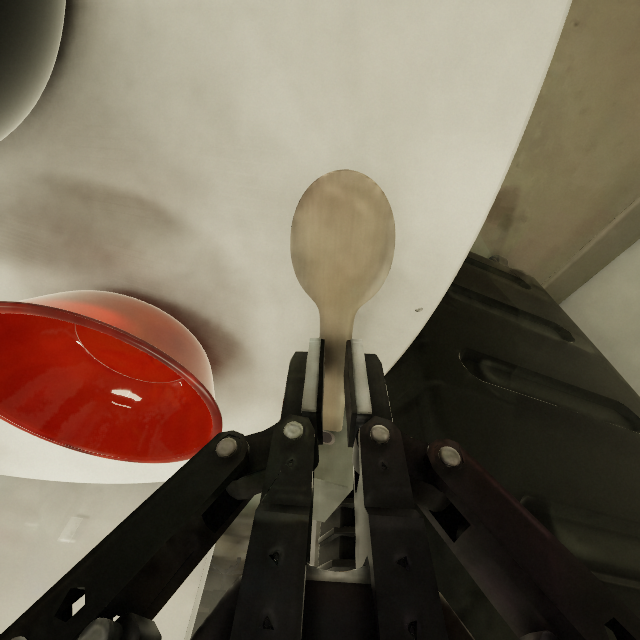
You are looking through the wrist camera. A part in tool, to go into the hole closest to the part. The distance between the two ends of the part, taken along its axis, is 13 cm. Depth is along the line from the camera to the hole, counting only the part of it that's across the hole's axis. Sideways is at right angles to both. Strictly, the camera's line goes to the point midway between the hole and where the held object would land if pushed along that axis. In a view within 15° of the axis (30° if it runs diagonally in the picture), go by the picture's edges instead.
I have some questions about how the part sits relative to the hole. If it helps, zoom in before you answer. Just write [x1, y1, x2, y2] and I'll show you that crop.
[300, 350, 410, 460]
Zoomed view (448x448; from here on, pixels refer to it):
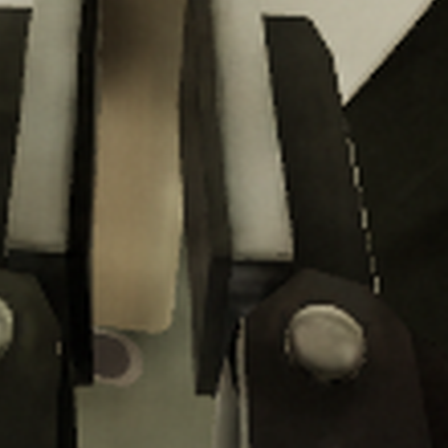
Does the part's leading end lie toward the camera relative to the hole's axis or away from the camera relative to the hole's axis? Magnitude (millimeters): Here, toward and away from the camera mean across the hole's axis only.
away, 6.1 mm
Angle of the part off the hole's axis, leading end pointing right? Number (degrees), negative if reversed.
13
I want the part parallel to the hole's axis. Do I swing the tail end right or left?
right
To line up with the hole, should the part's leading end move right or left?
left
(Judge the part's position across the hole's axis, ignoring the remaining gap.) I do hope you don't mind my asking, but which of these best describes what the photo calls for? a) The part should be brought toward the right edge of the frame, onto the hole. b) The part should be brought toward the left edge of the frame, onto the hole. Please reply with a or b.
b
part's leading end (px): (119, 316)
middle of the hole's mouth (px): (76, 348)
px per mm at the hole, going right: 7.6
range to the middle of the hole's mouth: 17.0 cm
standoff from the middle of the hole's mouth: 2.0 mm
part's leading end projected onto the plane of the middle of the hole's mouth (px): (115, 324)
